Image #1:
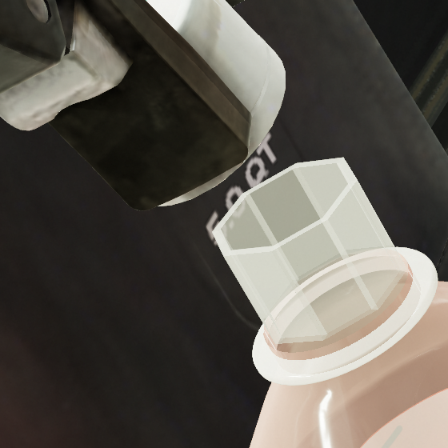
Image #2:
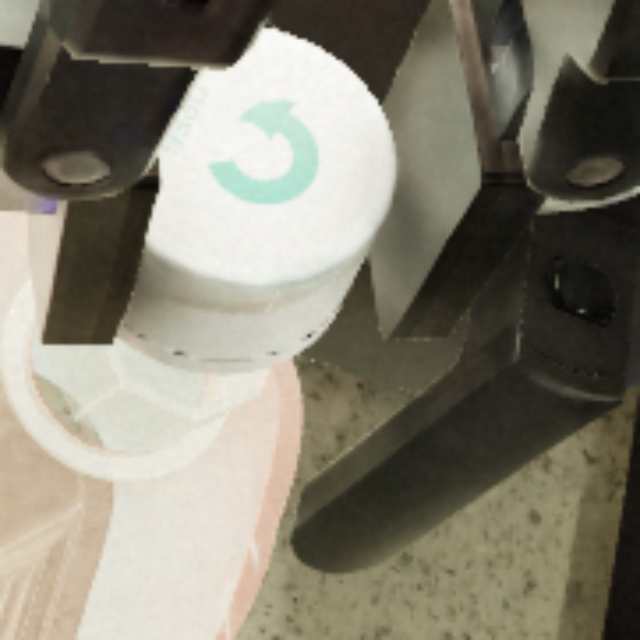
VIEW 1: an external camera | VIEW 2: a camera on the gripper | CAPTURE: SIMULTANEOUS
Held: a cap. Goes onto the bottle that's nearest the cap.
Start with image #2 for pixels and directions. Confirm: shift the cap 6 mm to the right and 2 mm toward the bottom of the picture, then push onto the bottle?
Not yet. Tilt the cap's rear end 14 degrees to the right and 6 degrees toward the bottom of the picture, pivoting on its leading end. Then make that move, and slide it straight on.
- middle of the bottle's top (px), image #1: (284, 205)
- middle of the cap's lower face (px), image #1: (203, 124)
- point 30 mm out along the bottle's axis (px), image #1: (193, 48)
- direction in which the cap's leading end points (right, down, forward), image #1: [0.54, 0.61, 0.58]
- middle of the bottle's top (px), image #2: (189, 320)
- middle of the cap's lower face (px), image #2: (211, 246)
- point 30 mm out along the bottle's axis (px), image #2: (299, 243)
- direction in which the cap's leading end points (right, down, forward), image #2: [-0.02, 0.32, 0.95]
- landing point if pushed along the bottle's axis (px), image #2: (145, 298)
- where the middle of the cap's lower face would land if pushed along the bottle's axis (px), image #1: (265, 230)
